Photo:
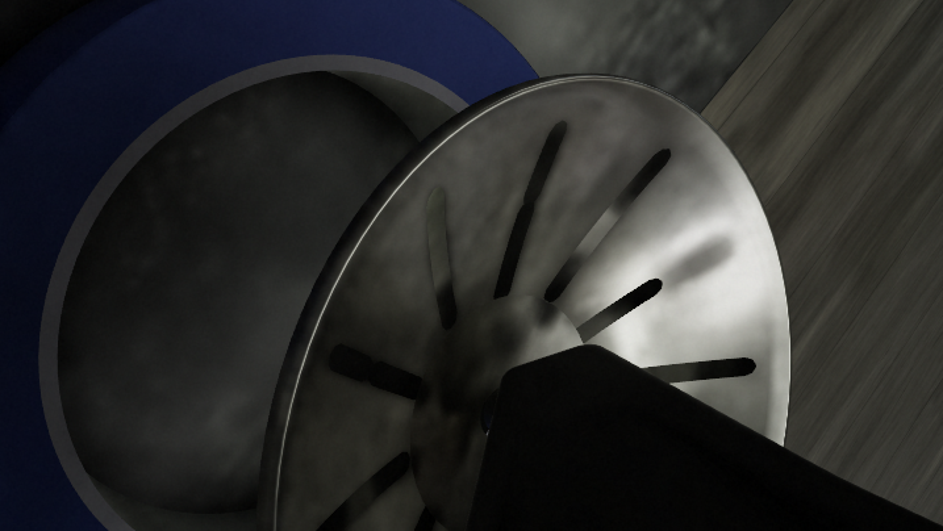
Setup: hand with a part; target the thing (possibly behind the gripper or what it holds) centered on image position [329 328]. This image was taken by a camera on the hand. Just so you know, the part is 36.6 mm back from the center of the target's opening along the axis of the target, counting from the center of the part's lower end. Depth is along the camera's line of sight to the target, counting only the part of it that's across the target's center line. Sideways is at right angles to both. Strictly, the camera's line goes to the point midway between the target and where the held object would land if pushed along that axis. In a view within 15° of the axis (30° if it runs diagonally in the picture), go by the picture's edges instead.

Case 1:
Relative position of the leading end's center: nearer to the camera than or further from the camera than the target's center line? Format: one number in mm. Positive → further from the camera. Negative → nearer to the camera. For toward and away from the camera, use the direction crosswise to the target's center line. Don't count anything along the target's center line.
4.0
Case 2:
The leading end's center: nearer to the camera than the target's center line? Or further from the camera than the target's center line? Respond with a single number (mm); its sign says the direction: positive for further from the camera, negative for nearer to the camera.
4.0
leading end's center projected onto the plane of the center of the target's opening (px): (351, 333)
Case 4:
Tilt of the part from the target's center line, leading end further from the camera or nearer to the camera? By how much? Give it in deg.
nearer, 2°
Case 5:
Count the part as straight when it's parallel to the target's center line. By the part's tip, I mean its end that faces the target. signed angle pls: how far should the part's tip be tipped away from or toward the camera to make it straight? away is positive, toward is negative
+2°
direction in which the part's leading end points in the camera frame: [-0.68, -0.11, 0.72]
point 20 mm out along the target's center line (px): (400, 366)
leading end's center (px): (496, 411)
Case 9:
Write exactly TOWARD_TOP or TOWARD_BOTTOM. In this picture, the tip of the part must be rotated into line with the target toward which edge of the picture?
TOWARD_TOP
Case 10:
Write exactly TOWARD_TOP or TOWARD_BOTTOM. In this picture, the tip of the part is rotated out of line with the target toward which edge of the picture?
TOWARD_BOTTOM
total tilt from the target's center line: 7°
